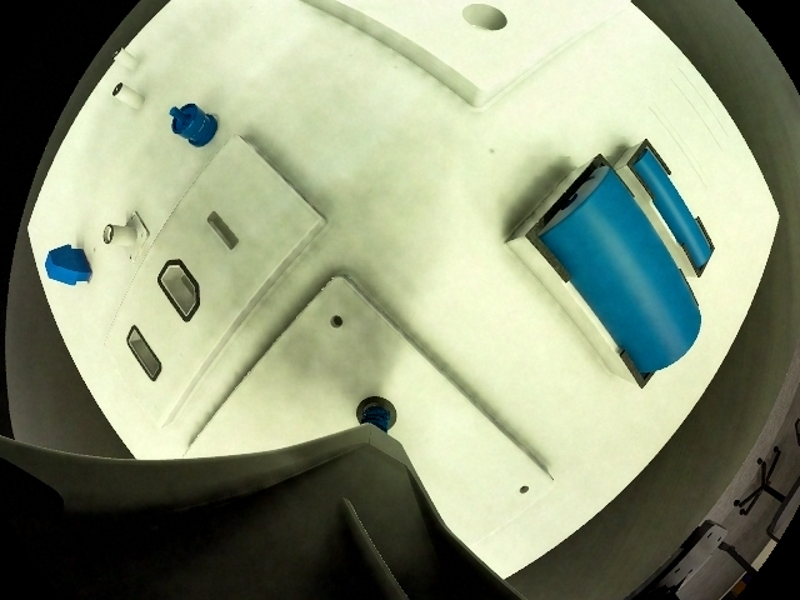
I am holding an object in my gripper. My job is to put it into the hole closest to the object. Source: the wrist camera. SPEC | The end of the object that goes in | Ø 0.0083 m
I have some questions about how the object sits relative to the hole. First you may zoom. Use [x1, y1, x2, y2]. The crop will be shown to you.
[320, 340, 450, 470]
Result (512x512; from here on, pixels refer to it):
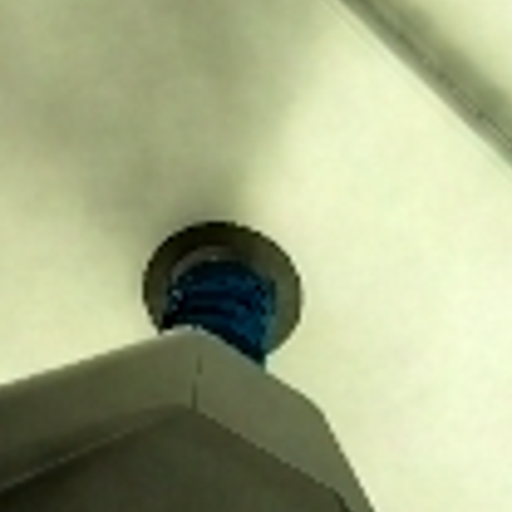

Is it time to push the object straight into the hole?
Not yet. Swing the object's rear end 3 degrees toward the camera, pivoting on its leading end. Then guide it straight in.

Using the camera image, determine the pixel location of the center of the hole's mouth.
(222, 295)

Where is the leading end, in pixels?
(221, 302)

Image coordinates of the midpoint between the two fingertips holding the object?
(153, 436)

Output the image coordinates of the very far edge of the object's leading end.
(210, 344)

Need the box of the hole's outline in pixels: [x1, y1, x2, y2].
[167, 245, 277, 343]

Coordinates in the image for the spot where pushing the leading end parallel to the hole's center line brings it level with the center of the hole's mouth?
(223, 296)
